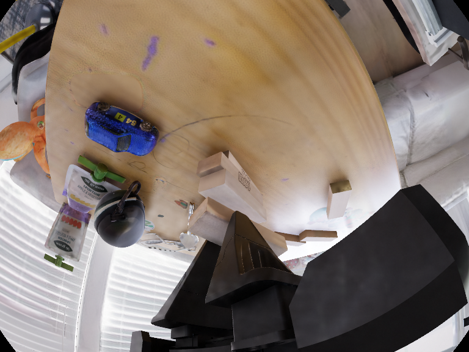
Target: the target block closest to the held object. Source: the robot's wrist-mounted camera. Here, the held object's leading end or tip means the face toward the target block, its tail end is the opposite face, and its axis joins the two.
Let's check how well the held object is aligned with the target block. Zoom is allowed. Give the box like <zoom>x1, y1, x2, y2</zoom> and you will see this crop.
<zoom>160, 120, 300, 260</zoom>
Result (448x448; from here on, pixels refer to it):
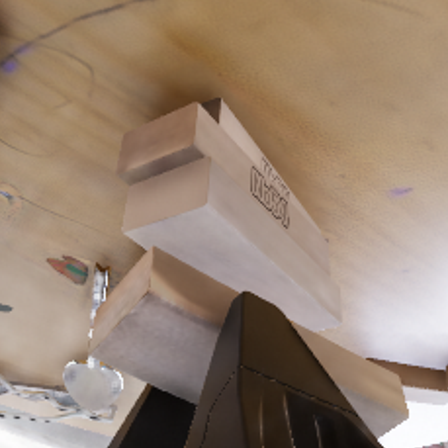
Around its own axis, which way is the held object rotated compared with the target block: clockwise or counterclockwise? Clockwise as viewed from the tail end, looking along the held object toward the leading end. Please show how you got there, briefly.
Across its leading end, its midline runs from (122, 278) to (365, 398)
Matched to the target block, that would run from (165, 245) to (326, 419)
So it's rolled about 20° counterclockwise
=> Counterclockwise
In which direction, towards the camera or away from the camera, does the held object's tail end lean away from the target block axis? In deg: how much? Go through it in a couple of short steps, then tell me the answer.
If it were straight, the held object would be seen about 68° from end-on
It's seen about 48° from end-on
Its tail end leans 68 - 48 = 20° towards the camera, so its leading end points away from the camera
=> Towards, 20 degrees
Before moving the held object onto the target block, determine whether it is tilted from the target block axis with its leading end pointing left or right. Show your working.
Leading end at (258, 347)
10 mm back along its center line: (261, 379)
If it were straight, that would be at (257, 386)
The difference has a component of 3.1 px right
At about 4.35 px/mm, that's 3.1 / 4.35 = 0.7 mm
Its tail end leans asin(0.7 / 10) = 4° that way, so its leading end points left
=> Left
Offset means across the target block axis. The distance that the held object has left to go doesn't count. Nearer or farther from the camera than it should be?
nearer
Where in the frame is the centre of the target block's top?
(245, 286)
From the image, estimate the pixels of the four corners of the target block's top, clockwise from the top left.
(118, 232), (207, 203), (344, 326), (271, 341)
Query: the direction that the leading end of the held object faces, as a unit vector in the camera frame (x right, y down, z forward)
[-0.04, -0.54, 0.84]
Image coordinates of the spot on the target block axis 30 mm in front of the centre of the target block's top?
(242, 391)
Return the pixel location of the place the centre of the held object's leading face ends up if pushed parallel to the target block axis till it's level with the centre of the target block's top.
(259, 266)
